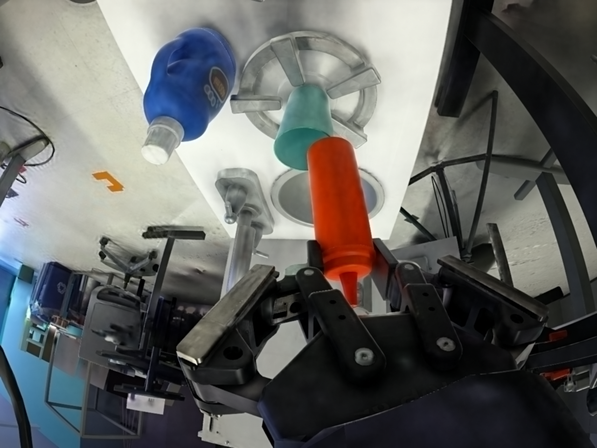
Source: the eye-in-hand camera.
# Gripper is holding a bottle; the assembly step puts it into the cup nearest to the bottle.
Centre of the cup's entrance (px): [304, 150]
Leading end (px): [330, 153]
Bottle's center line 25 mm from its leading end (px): [334, 179]
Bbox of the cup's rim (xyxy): [275, 127, 335, 170]
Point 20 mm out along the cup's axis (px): [303, 170]
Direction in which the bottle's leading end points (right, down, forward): [-0.05, -0.87, 0.49]
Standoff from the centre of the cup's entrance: 7.2 mm
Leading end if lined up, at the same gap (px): [304, 157]
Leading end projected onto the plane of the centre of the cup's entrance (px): [330, 146]

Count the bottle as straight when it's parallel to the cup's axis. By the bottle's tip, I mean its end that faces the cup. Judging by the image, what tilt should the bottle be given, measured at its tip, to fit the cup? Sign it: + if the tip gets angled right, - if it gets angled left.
7°

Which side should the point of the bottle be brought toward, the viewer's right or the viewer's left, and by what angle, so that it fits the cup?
The viewer's right, 7°

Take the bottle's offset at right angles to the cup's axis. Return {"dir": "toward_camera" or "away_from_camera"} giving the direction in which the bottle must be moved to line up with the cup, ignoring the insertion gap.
{"dir": "away_from_camera"}
